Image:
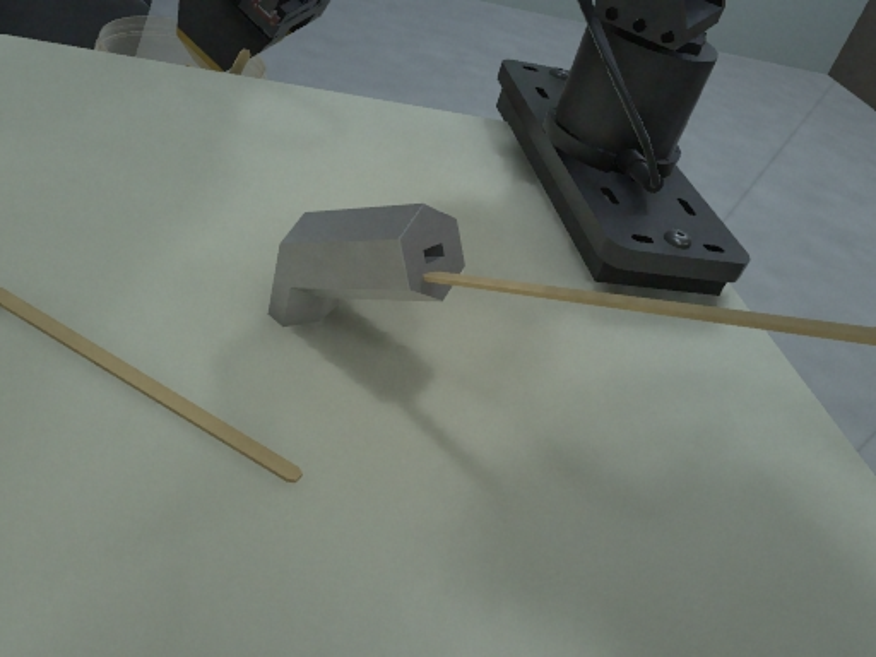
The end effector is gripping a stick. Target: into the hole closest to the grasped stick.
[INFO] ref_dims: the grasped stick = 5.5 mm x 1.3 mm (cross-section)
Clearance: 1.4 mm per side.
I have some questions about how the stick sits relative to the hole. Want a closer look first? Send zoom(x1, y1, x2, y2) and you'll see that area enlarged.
zoom(370, 190, 550, 370)
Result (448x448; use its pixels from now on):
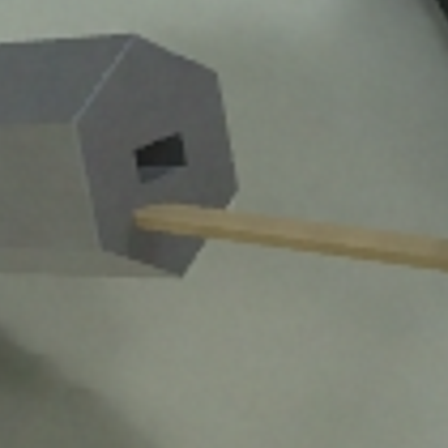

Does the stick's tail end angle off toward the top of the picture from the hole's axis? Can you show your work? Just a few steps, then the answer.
Leading end at (143, 213)
30 mm back along its center line: (339, 240)
If it were straight, that would be at (355, 214)
The difference has a component of 25.3 px toward the bottom of the picture
At about 9.67 px/mm, that's 25.3 / 9.67 = 2.6 mm
Its tail end leans asin(2.6 / 30) = 5° that way, so its leading end points toward the top of the picture
Final answer: No

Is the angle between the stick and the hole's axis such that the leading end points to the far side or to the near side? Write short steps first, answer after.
If it were straight, the stick would be seen about 47° from end-on
It's seen about 43° from end-on
Its tail end leans 47 - 43 = 4° to the near side, so its leading end points to the far side
Final answer: Far side

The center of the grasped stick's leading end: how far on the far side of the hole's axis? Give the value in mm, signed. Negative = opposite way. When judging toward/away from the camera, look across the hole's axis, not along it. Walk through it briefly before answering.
Leading end at (143, 213), hole at (160, 158)
Gap along the axis ≈ 2.1 mm
Pushed straight in, it lands at (130, 213)
Its miss has a component of 31.3 px to the near side
Scale that way ≈ 5.88 px/mm
Offset = 31.3 / 5.88 = 5.3 mm
Final answer: -5.3

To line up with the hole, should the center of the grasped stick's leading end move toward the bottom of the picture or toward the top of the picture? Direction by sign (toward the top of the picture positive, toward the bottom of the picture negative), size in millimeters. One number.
6.4

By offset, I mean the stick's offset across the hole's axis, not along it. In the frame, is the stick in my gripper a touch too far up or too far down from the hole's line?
down

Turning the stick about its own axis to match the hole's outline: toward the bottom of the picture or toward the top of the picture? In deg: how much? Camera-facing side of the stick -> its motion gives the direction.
Unclear from this view: probably between 27° up and 5° down. A closer look or another angle would help.

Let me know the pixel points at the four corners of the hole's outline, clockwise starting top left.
(134, 149), (180, 131), (187, 166), (140, 184)

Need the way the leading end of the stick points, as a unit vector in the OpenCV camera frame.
[-0.68, -0.14, 0.72]

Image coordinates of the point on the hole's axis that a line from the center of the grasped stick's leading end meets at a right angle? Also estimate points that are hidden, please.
(174, 157)

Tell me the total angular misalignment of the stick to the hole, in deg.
7

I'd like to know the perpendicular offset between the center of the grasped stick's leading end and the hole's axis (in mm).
8.3
